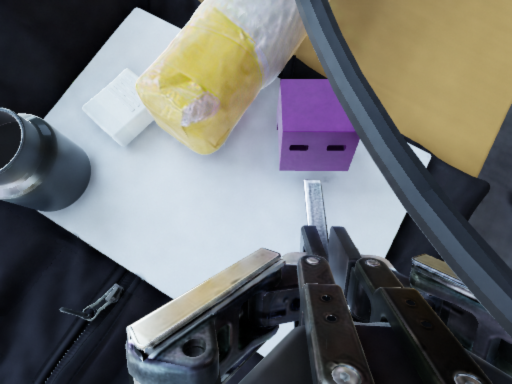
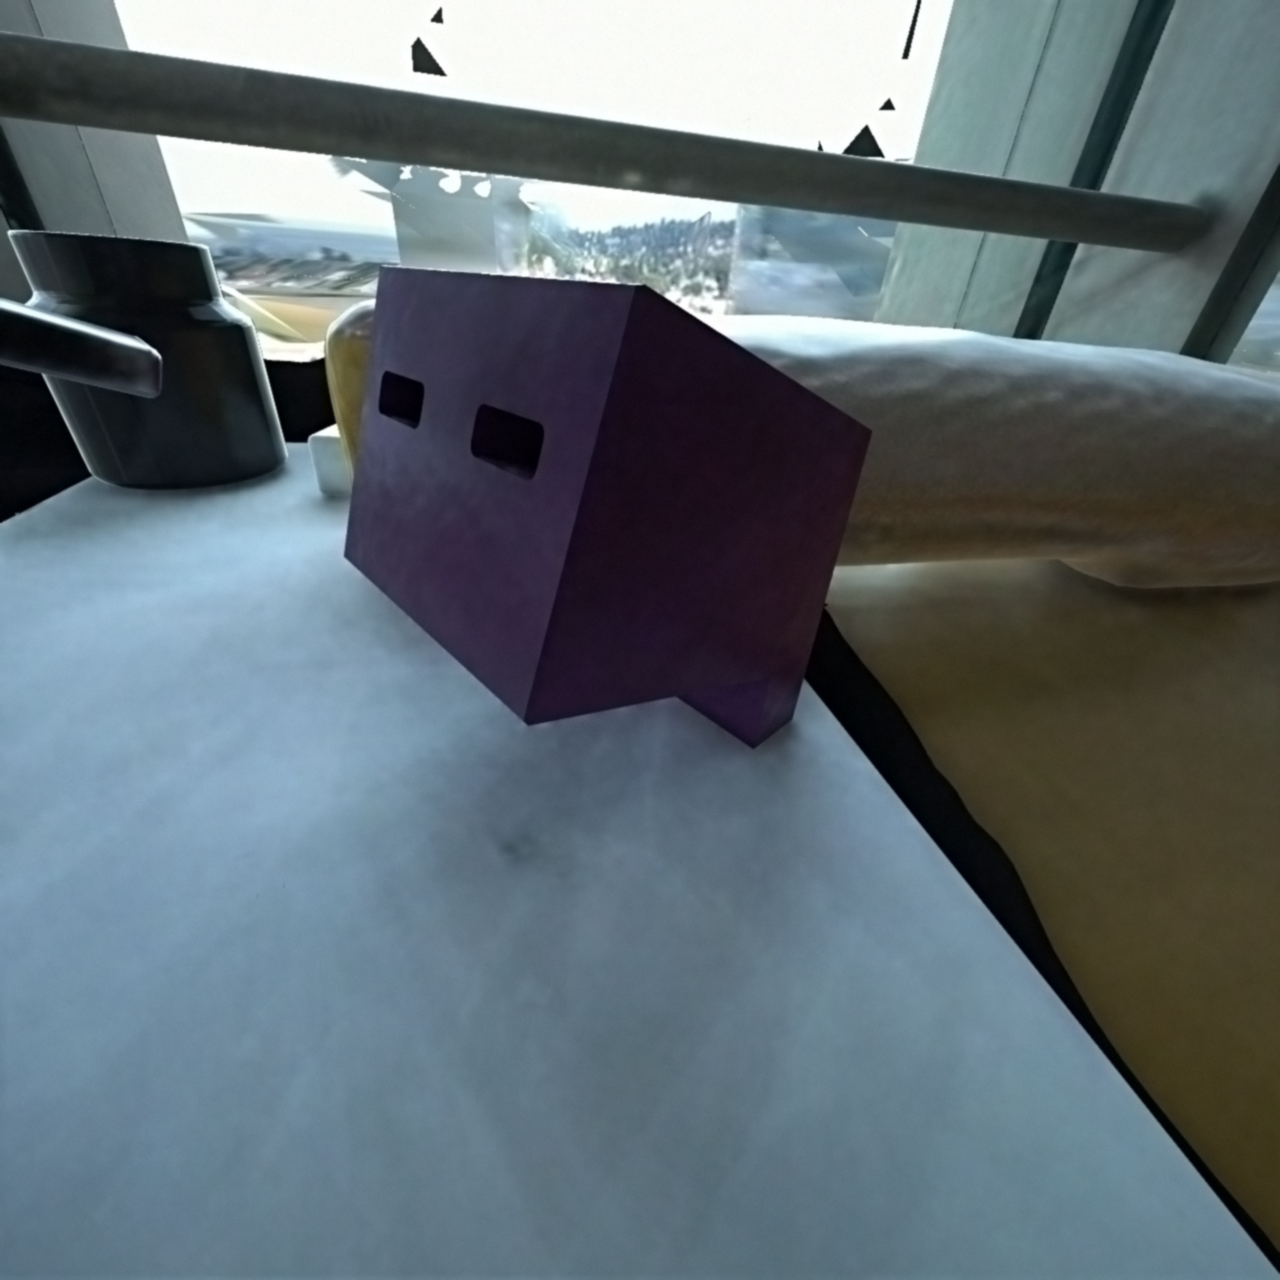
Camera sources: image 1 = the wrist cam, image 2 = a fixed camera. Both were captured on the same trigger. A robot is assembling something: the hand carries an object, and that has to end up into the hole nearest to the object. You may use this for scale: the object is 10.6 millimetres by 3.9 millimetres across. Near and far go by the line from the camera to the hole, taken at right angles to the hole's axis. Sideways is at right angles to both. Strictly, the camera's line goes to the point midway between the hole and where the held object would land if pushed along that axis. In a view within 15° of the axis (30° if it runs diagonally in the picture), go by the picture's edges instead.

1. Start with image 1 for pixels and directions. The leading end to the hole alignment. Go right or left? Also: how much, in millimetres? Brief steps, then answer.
Leading end at (312, 180), hole at (298, 147)
Gap along the axis ≈ 23.9 mm
Pushed straight in, it lands at (309, 150)
Its miss has a component of 10.0 px right
Scale that way ≈ 1.57 px/mm
Offset = 10.0 / 1.57 = 6.4 mm
=> left, 6.4 mm

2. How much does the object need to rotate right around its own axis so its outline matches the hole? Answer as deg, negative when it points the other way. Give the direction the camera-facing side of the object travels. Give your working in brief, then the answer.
Across its leading end, its midline runs from (303, 180) to (320, 180)
Matched to the hole, that would run from (303, 180) to (320, 180)
So it's rolled about 0°
=> 0

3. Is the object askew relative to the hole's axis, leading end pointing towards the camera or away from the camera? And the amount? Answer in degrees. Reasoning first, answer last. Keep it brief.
Leading end at (312, 180)
30 mm back along its center line: (316, 224)
If it were straight, that would be at (316, 224)
The difference has a component of 0.6 px towards the camera
At about 0.83 px/mm, that's 0.6 / 0.83 = 0.7 mm
Its rear end leans asin(0.7 / 30) = 1° that way, so its leading end points away from the camera
=> away, 1°

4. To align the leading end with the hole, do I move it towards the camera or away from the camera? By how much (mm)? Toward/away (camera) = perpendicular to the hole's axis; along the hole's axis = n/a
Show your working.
Image 1: leading end at (312, 180), hole at (298, 147)
Image 2: leading end at (154, 369), hole at (400, 398)
Let g be the gap along the axis, d the offset away from image 1's camera, and s the offset to the right in image 1
s ≈ 6.4 mm
In image 1 it looks 20.5 mm out along the axis: 0.76 g + 0.65 d - 0.01 s = 20.5
In image 2 it looks 3.0 mm across the axis (down is positive): 0.99 d - 0.12 s = 3.0
Solving: g = 23.8 mm, d = 3.8 mm
=> towards, 3.8 mm

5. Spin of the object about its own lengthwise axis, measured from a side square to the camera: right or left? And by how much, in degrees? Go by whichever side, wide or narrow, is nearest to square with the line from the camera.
right, 11°
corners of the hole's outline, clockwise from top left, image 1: (289, 145), (308, 145), (307, 150), (289, 150)
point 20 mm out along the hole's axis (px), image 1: (300, 172)
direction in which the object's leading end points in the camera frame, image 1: [0.01, -0.82, 0.57]
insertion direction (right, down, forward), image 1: [0.01, -0.84, 0.55]
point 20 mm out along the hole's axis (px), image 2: (196, 342)
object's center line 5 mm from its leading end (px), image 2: (72, 347)
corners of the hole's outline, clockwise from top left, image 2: (383, 369), (425, 383), (418, 431), (377, 412)
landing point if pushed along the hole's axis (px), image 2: (421, 432)

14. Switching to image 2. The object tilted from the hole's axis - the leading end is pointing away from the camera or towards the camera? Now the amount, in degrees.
0°
